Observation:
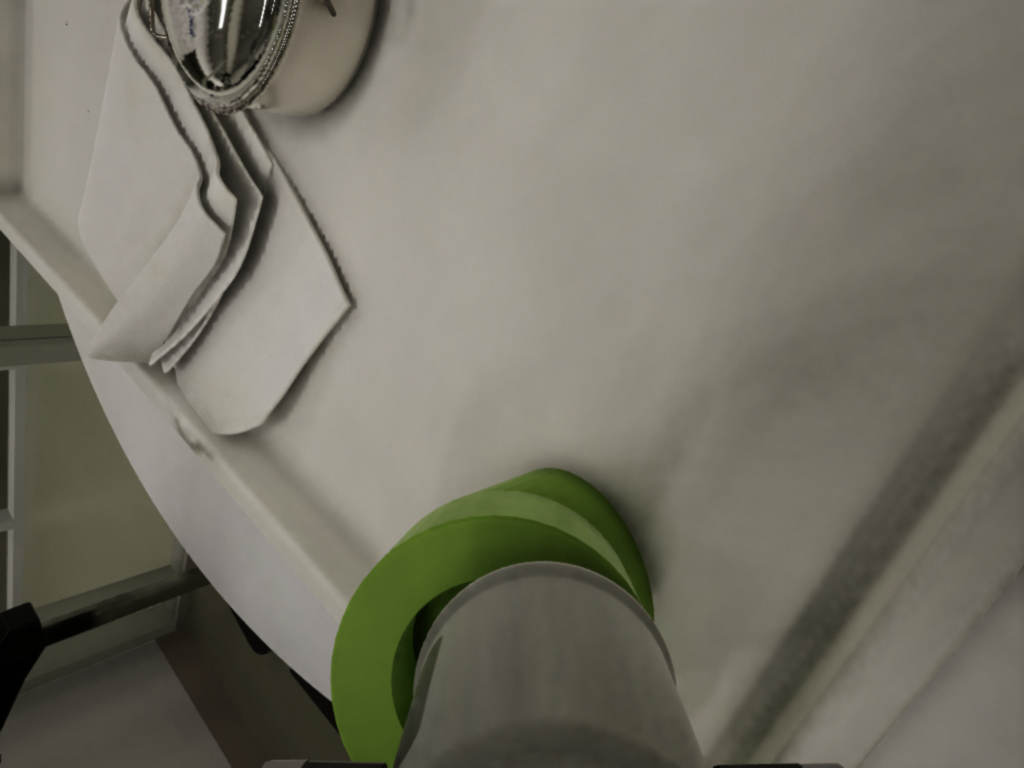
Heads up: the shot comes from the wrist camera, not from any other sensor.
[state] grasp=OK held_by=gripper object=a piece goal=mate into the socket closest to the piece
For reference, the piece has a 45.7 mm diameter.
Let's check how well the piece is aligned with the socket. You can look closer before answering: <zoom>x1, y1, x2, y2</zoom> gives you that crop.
<zoom>290, 168, 890, 768</zoom>
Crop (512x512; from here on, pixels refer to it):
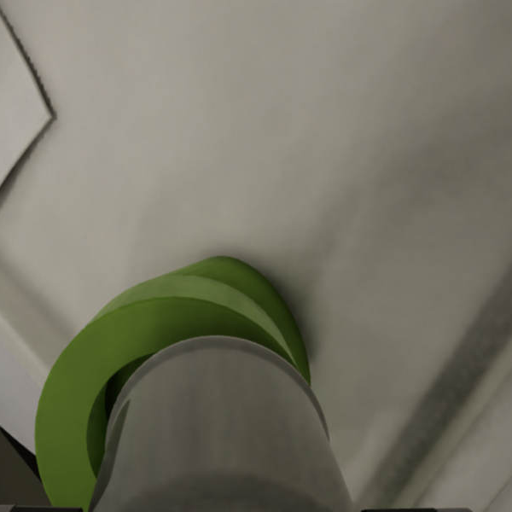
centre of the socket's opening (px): (174, 439)
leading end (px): (216, 445)
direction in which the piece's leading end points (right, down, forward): [0.03, 0.02, 1.00]
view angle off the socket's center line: 24.8 degrees
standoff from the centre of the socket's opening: 29.5 mm
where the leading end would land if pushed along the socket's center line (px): (216, 392)

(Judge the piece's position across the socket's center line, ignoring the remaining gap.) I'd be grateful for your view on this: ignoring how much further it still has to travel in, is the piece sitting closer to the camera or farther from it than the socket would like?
closer

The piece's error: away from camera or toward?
Toward the camera.
